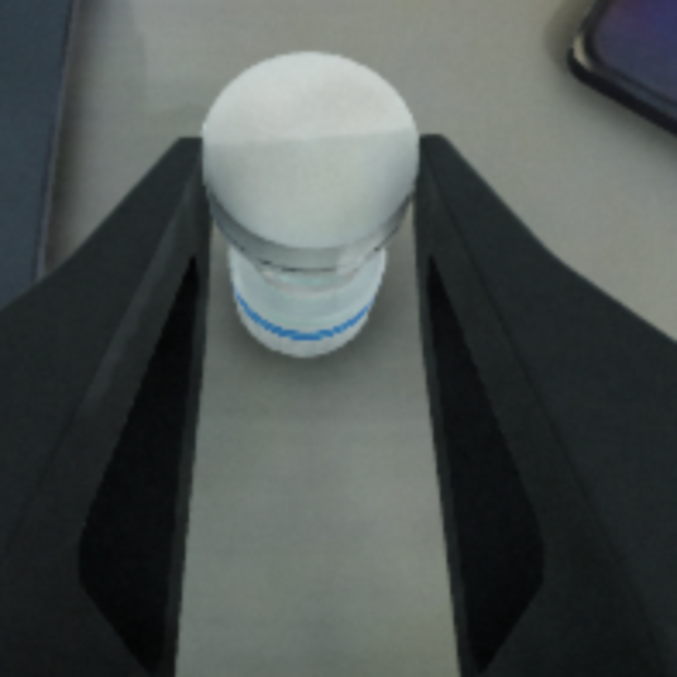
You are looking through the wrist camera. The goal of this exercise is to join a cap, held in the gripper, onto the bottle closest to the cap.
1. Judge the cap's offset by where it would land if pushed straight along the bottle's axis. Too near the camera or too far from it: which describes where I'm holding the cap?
Too near the camera.
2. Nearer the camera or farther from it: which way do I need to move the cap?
Farther from it.
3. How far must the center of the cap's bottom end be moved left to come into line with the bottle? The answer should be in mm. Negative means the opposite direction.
-0.7
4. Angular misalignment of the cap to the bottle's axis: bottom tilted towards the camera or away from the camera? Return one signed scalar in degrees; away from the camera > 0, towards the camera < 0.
+2
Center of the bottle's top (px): (308, 236)
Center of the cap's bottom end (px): (308, 180)
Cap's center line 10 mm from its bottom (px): (310, 151)
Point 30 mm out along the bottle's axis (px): (313, 169)
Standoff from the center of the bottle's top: 39.2 mm
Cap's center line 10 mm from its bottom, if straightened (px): (310, 149)
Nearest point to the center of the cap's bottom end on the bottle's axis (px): (315, 143)
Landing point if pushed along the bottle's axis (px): (303, 266)
